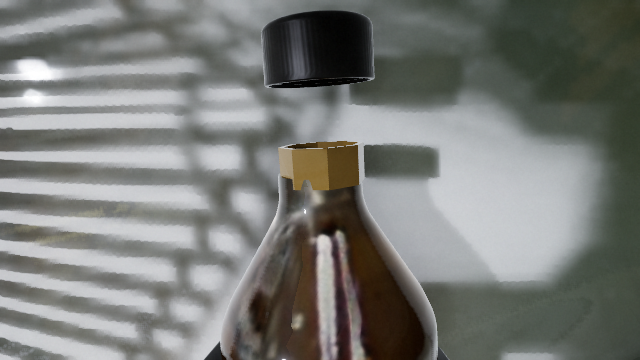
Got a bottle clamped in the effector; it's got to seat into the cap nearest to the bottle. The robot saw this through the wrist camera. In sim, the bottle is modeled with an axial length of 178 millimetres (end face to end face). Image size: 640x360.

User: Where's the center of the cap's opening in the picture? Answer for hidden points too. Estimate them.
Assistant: [319, 82]
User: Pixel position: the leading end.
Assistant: [321, 143]
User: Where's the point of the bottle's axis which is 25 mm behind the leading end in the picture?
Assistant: [325, 223]
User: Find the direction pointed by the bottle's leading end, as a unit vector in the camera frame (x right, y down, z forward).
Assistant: [-0.06, -0.98, -0.17]
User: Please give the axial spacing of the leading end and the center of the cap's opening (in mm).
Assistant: 17.5
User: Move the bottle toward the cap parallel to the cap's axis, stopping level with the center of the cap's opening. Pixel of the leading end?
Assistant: [317, 83]
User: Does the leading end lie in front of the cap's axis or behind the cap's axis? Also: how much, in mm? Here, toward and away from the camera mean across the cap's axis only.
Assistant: Unclear from this view: somewhere between 0.0 mm and 14.0 mm behind. I'd look again from closer, or from another side.
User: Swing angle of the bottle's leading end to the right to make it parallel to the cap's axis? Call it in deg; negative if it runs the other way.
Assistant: 0
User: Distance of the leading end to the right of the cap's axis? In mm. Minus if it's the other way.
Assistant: -0.6
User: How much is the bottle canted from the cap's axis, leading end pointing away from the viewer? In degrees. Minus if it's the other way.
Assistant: +2
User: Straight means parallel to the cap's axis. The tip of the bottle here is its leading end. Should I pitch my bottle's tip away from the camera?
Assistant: No.
